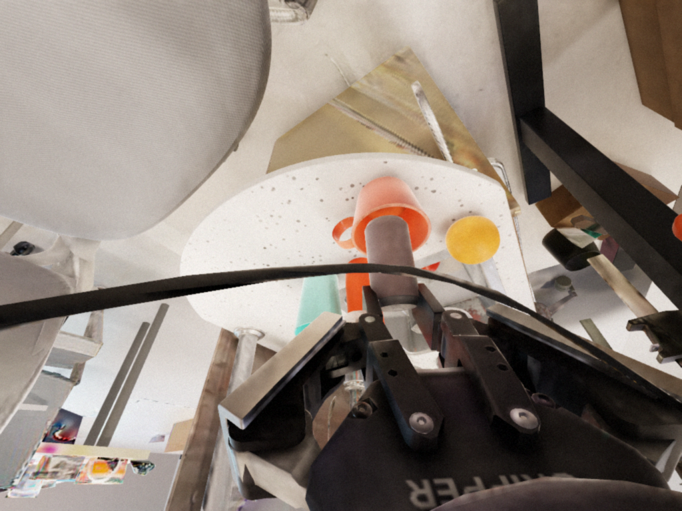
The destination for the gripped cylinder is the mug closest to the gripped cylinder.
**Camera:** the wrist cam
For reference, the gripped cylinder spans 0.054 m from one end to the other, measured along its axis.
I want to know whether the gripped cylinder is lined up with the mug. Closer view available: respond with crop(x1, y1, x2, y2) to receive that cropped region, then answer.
crop(260, 100, 520, 360)
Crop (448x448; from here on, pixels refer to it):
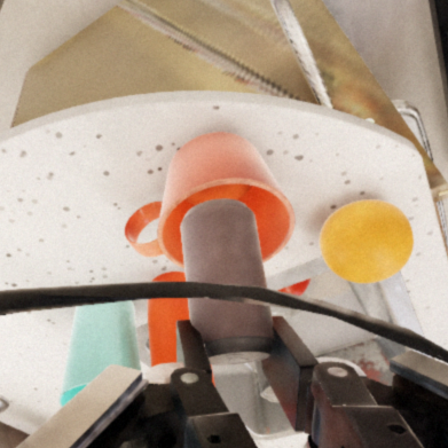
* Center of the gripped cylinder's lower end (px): (216, 213)
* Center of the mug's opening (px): (225, 232)
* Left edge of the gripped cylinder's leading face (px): (183, 219)
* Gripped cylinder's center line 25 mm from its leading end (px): (224, 276)
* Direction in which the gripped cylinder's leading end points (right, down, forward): [-0.06, -0.93, 0.37]
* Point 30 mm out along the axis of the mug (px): (235, 287)
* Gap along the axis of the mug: 12.8 mm
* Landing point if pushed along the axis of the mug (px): (212, 191)

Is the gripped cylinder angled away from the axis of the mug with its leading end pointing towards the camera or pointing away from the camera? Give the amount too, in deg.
19° towards

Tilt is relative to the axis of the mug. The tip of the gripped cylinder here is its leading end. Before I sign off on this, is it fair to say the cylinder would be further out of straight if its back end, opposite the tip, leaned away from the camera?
Yes

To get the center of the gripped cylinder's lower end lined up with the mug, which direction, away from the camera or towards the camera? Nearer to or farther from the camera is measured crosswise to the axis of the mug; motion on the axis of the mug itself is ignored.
Away

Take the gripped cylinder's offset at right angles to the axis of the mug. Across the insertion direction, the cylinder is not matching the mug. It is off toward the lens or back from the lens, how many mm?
Toward the lens, 24.3 mm.

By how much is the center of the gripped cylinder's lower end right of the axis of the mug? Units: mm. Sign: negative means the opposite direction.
-2.2
